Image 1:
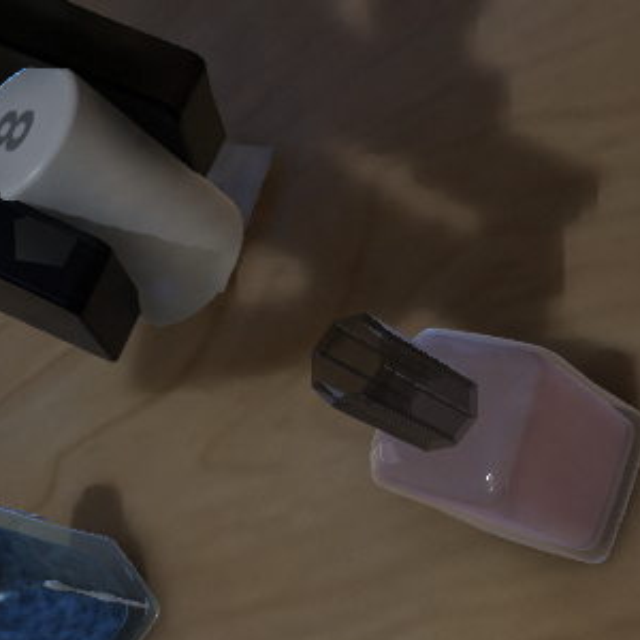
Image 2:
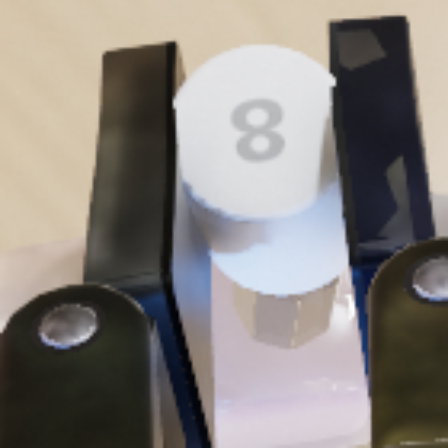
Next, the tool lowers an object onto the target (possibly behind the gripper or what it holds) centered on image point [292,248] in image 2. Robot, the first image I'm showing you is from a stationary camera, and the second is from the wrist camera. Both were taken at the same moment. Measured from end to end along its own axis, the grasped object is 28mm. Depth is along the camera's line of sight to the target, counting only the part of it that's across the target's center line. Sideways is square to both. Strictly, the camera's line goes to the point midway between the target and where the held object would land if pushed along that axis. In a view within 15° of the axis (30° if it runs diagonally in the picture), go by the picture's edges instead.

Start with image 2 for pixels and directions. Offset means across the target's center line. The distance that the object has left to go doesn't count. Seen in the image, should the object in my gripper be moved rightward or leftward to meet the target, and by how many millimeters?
Rightward, 1.2 mm

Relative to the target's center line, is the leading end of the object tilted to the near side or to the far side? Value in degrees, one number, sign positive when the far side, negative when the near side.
1

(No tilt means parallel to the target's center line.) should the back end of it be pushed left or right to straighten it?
right

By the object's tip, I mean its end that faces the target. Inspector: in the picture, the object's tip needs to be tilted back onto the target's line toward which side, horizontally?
Left

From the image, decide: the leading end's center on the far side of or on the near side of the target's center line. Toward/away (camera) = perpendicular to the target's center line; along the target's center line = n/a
near side
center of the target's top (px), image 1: x=348, y=359
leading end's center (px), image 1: x=184, y=258
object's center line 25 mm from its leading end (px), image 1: x=29, y=143
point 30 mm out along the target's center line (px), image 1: x=198, y=278
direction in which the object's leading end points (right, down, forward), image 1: [0.57, 0.38, 0.73]
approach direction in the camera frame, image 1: [0.61, 0.27, 0.74]
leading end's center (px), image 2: x=284, y=212
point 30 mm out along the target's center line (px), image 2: x=300, y=172
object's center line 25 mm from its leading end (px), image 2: x=261, y=139
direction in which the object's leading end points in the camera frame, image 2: [0.00, 0.29, 0.96]
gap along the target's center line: 29.6 mm
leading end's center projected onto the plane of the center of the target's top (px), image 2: x=278, y=283
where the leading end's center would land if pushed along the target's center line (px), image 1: x=331, y=340

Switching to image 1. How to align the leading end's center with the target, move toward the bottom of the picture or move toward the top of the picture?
down

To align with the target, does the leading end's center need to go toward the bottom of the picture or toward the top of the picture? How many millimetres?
down, 1.2 mm
